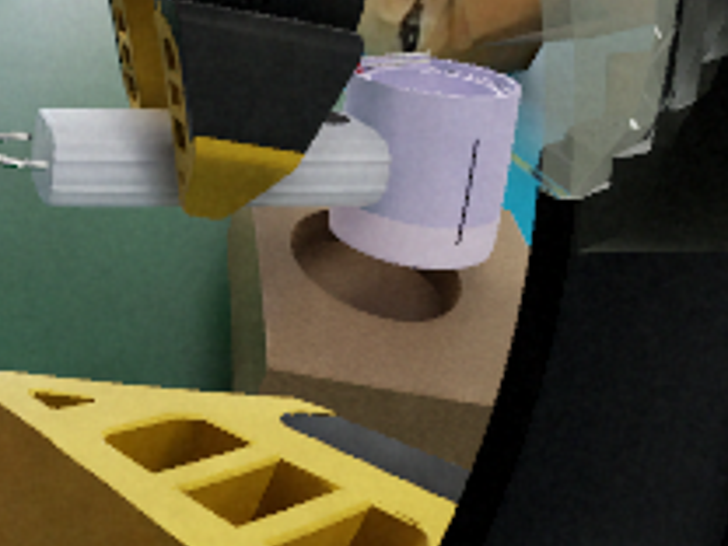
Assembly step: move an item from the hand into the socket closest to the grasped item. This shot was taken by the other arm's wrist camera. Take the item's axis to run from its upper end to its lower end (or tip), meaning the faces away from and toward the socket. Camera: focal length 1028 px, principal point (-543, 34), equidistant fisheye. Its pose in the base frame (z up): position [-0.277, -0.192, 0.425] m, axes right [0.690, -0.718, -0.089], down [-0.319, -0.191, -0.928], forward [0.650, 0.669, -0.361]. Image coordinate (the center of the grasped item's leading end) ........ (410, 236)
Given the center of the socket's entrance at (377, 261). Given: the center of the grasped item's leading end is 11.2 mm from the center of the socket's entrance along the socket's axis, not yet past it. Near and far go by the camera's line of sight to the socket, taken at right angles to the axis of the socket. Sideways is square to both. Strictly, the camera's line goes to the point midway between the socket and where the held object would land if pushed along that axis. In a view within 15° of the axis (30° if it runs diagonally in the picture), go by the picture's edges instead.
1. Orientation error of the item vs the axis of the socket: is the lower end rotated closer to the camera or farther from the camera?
closer

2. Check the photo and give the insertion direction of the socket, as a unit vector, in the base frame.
[0.00, 0.00, -1.00]

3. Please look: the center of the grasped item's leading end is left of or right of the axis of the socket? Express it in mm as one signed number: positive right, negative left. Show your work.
Lower end at (410, 236), socket at (377, 261)
Gap along the axis ≈ 11.2 mm
Pushed straight in, it lands at (399, 264)
Its miss has a component of 22.6 px right
Scale that way ≈ 2.61 px/mm
Offset = 22.6 / 2.61 = 8.7 mm
Final answer: 8.7

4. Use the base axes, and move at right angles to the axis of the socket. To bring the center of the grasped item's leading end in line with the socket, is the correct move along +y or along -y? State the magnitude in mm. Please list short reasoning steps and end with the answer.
Move right ≈ -8.7 mm, along [-0.22, -0.97, 0.00]
Move farther from the camera ≈ -3.6 mm, along [0.97, -0.22, 0.00]
y: -8.7 × -0.97 + -3.6 × -0.22 = 9.2 mm
Final answer: +y, 9.2 mm

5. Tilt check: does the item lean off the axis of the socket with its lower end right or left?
right

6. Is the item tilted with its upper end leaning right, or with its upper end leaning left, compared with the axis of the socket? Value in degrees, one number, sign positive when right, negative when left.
-9

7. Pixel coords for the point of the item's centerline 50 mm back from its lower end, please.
(433, 87)

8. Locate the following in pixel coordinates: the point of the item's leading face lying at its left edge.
(329, 219)

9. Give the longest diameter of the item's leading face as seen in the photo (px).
165 px

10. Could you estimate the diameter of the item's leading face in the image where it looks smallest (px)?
59 px

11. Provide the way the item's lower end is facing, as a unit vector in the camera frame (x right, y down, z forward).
[0.06, 0.98, 0.17]

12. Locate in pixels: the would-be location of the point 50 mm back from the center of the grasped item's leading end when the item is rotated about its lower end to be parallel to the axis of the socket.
(452, 97)
